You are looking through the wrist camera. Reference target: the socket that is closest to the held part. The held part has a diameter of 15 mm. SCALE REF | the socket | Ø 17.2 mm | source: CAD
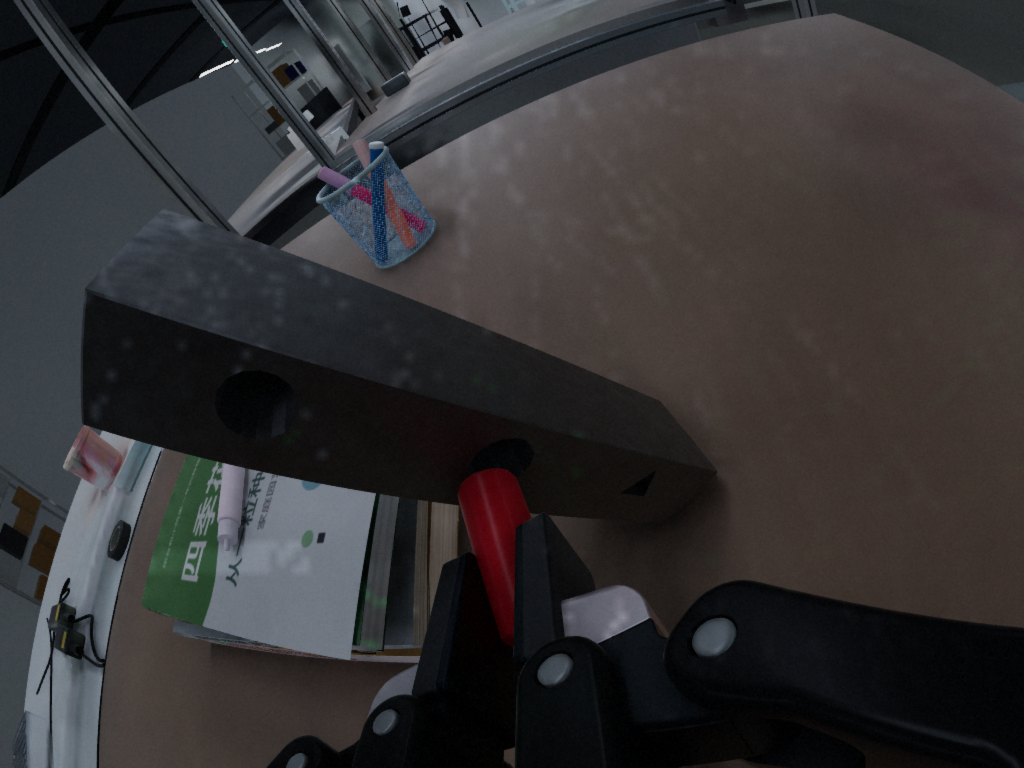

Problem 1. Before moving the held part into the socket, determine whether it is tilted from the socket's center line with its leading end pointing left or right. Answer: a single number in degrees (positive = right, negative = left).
3

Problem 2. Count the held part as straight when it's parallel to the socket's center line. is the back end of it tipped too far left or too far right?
left

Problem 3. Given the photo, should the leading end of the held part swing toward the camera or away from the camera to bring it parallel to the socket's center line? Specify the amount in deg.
away, 1°

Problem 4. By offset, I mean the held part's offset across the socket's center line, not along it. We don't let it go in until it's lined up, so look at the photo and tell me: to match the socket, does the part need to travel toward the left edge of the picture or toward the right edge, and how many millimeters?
Toward the right edge, 5.8 mm

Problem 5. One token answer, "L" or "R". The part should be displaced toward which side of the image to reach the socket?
R
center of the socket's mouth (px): [502, 462]
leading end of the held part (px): [486, 485]
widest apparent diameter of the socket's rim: 68 px
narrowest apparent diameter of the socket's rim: 41 px
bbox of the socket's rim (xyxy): [468, 438, 534, 484]
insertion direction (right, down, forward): [-0.34, -0.61, 0.71]
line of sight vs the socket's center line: 53°
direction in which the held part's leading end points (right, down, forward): [-0.29, -0.64, 0.71]
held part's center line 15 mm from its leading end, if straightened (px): [506, 534]
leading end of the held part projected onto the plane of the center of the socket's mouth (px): [480, 471]
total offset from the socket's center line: 5.8 mm
